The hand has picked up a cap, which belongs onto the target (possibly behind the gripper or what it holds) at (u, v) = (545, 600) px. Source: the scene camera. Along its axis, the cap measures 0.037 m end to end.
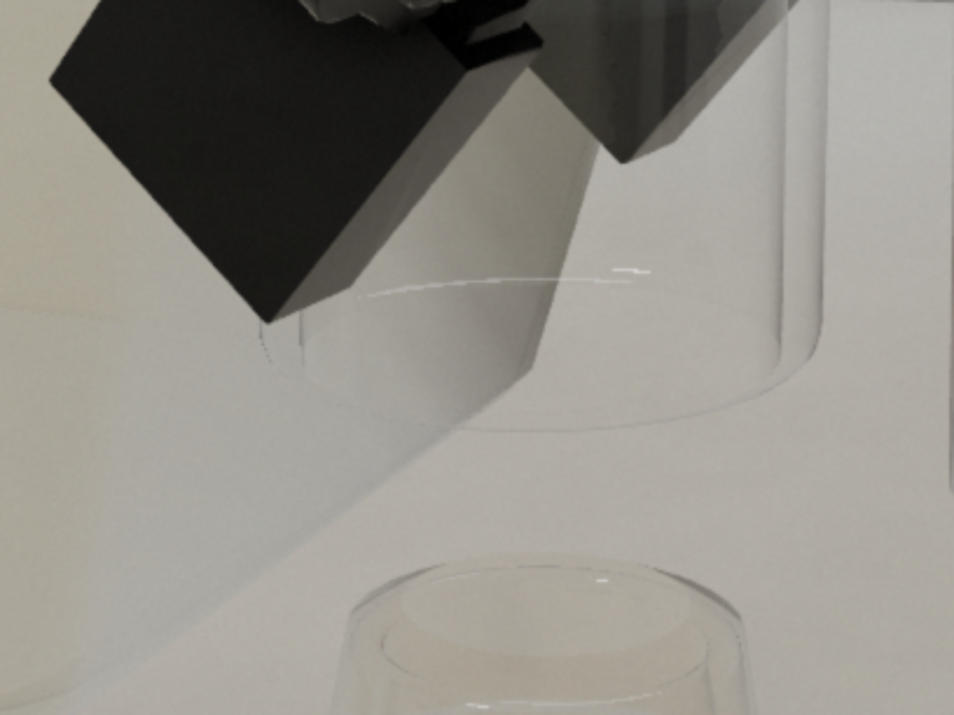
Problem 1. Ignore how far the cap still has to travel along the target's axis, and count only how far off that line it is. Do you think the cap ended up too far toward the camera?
No

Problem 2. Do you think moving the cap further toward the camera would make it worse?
No
